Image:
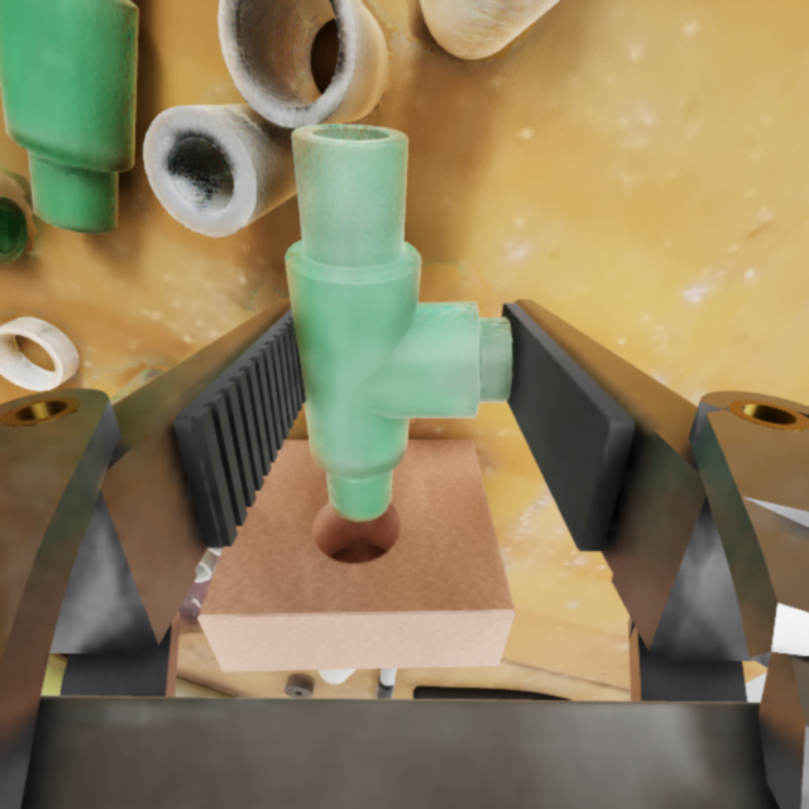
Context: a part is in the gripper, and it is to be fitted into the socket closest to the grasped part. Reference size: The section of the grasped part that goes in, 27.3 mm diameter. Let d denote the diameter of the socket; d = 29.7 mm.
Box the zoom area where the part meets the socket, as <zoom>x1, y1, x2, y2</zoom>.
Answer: <zoom>30, 120, 480, 570</zoom>
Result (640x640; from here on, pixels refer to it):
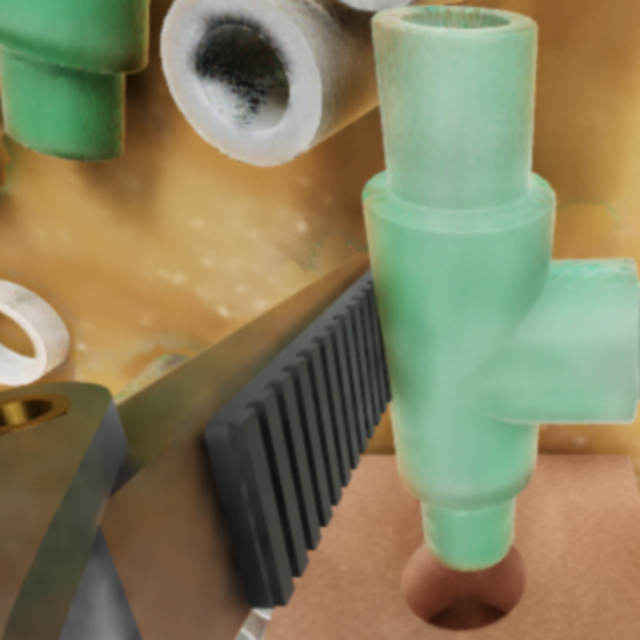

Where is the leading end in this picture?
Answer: (469, 535)

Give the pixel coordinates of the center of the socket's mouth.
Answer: (464, 575)

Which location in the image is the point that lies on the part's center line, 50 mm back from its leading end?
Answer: (461, 355)

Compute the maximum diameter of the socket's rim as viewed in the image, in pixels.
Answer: 126 px

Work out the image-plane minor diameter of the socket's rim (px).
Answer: 100 px

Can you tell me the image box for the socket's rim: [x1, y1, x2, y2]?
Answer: [401, 529, 526, 630]

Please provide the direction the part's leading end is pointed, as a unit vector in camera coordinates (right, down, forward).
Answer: [-0.04, 0.76, 0.65]

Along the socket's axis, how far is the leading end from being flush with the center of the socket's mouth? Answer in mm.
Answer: 14.1 mm

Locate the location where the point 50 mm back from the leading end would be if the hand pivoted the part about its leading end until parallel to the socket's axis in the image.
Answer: (459, 341)

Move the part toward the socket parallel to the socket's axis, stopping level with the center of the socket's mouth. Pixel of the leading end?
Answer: (471, 576)

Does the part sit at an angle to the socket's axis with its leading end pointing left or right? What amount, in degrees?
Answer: left, 0.3 degrees

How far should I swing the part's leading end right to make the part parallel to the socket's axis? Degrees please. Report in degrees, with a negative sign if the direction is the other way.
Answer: 0.3

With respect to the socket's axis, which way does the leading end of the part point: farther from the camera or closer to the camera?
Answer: farther

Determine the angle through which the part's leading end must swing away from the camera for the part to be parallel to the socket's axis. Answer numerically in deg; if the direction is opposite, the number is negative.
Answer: -5.5

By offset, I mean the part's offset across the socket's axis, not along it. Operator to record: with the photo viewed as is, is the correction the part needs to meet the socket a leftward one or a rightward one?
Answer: Leftward

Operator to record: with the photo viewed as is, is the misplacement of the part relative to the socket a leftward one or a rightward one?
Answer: Rightward
